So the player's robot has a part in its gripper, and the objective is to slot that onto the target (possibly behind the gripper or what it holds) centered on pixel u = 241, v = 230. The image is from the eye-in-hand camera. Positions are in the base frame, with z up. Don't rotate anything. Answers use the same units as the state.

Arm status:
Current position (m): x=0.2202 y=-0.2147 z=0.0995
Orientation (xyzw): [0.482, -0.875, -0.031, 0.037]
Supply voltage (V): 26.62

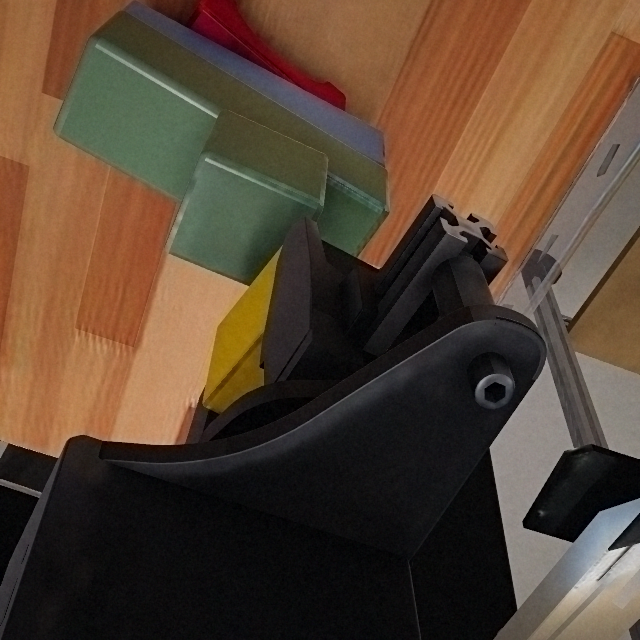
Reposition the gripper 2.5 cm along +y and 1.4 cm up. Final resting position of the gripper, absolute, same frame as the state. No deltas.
x=0.2202 y=-0.1897 z=0.1135

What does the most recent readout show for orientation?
[0.482, -0.875, -0.031, 0.037]

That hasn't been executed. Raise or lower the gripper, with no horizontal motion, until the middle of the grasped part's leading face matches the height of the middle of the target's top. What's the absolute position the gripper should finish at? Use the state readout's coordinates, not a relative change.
x=0.2202 y=-0.2147 z=0.0808
